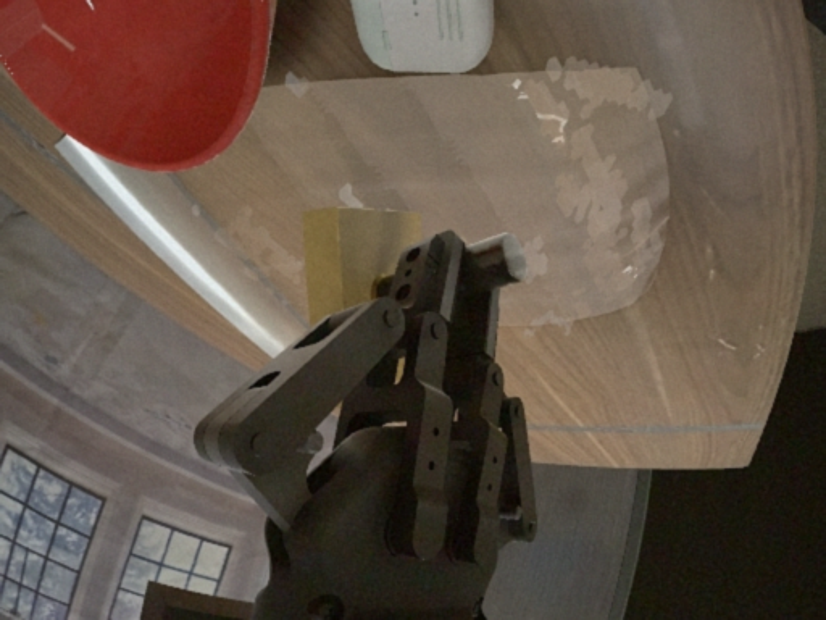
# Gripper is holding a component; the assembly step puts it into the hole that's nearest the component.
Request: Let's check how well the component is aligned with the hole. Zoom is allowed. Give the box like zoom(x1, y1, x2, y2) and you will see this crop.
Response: zoom(340, 240, 540, 440)
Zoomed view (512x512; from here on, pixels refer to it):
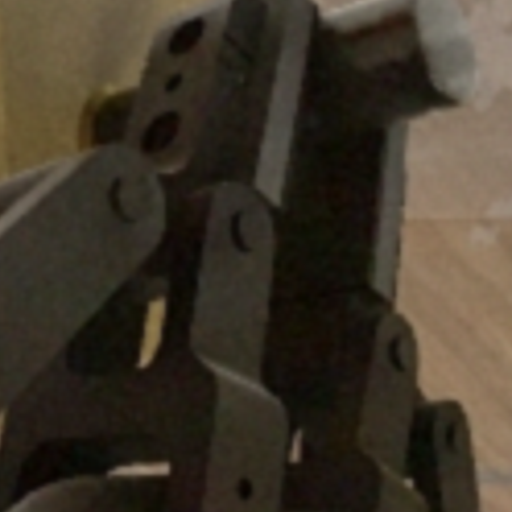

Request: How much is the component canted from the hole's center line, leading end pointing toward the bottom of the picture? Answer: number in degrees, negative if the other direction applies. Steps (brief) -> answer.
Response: Leading end at x=128, y=143
50 mm back along its center line: x=378, y=62
If it were straight, that would be at x=413, y=151
The difference has a component of 85.2 px toward the top of the picture
At about 6.84 px/mm, that's 85.2 / 6.84 = 12.5 mm
Its rear end leans asin(12.5 / 50) = 14° that way, so its leading end points toward the bottom of the picture
Final answer: 14

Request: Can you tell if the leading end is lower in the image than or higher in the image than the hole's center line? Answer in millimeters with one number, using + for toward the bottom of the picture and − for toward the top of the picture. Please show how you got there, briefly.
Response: Leading end at x=128, y=143, hole at x=109, y=142
Gap along the axis ≈ 4.0 mm
Pushed straight in, it lands at x=108, y=143
Its miss has a component of 0.7 px toward the bottom of the picture
Scale that way ≈ 5.79 px/mm
Offset = 0.7 / 5.79 = 0.1 mm
Final answer: 0.1

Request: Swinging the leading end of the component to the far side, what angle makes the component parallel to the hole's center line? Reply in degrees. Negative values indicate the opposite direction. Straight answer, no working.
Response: -12
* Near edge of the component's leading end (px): x=90, y=145
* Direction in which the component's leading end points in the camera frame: [-0.74, 0.21, 0.63]
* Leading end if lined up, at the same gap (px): x=129, y=143
